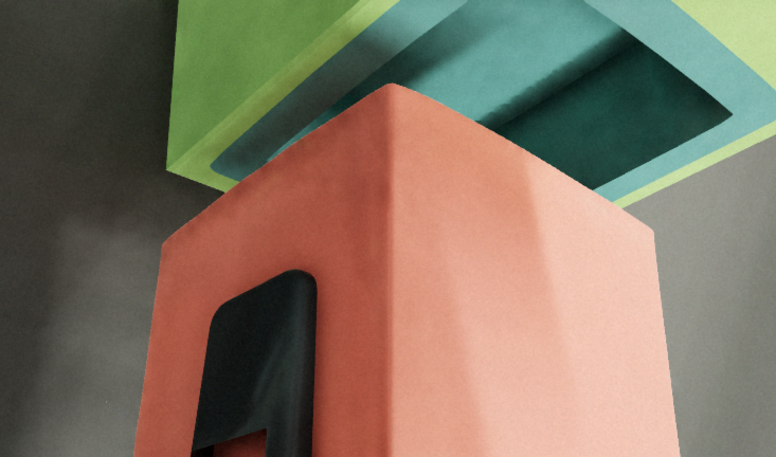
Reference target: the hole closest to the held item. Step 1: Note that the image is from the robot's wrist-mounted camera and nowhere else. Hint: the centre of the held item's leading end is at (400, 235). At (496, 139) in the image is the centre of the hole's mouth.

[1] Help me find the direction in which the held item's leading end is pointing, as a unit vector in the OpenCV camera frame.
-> [0.01, -0.86, 0.51]

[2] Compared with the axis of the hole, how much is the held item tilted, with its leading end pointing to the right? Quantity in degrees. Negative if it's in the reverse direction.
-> 4

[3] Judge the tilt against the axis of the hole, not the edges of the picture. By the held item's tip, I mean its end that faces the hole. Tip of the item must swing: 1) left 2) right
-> 1

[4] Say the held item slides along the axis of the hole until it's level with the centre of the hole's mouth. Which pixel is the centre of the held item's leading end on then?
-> (391, 147)

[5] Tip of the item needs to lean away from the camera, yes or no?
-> No

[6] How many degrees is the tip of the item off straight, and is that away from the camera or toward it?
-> 2°, away from the camera

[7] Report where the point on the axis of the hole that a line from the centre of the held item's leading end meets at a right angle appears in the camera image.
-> (512, 226)

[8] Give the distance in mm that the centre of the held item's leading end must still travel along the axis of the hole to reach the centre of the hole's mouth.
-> 19.3 mm

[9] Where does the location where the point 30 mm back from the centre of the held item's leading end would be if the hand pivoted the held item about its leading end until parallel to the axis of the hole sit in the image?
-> (415, 397)

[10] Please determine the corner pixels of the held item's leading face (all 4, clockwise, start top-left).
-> (155, 241), (402, 62), (655, 228), (398, 334)

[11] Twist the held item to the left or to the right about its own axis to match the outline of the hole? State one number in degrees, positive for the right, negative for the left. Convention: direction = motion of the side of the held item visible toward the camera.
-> 0

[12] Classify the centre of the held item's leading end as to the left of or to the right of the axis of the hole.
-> left

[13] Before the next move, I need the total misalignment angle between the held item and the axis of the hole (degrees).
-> 5°
